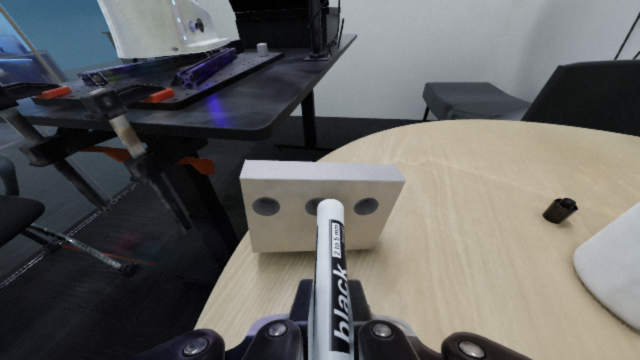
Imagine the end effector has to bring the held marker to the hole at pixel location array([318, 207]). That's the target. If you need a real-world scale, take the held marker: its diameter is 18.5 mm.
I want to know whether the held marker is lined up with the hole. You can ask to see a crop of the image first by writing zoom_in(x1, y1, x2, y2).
zoom_in(230, 160, 410, 340)
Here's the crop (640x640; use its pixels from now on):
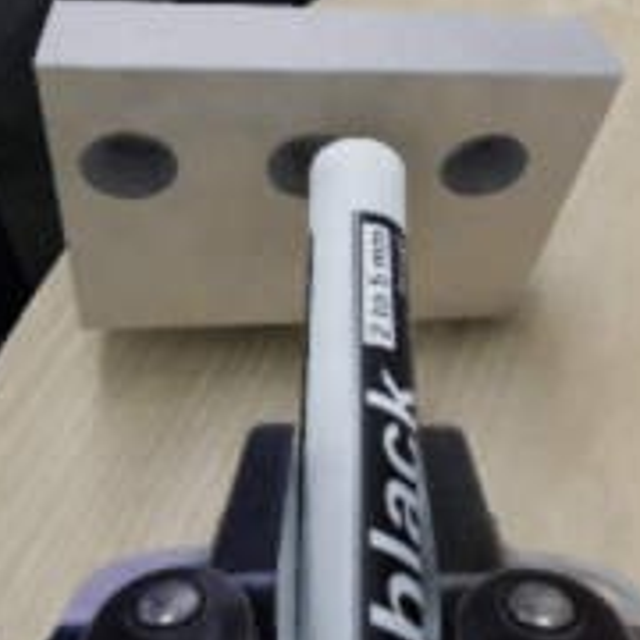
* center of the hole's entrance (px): (313, 167)
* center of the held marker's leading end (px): (357, 170)
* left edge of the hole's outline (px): (266, 174)
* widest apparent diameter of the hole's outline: 93 px
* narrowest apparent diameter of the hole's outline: 63 px
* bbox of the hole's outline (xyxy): [266, 133, 358, 197]
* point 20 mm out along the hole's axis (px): (322, 239)
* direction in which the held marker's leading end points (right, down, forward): [0.04, -0.63, 0.78]
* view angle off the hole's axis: 47°
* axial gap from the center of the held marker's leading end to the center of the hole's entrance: 12.9 mm
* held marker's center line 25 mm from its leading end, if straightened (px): (377, 276)
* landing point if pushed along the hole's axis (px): (348, 126)
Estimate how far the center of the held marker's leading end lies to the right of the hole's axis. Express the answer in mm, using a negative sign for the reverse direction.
9.1
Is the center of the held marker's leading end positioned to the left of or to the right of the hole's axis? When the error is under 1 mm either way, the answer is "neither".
right
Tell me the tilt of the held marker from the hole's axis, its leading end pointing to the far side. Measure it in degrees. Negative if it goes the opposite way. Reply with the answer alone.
1
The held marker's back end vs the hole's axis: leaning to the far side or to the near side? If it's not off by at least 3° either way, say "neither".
neither
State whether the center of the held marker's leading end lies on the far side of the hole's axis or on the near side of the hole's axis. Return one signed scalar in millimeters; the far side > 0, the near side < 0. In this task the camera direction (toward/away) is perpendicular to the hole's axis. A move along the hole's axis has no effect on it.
-10.9
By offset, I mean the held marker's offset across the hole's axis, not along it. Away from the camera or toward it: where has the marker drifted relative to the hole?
Toward it
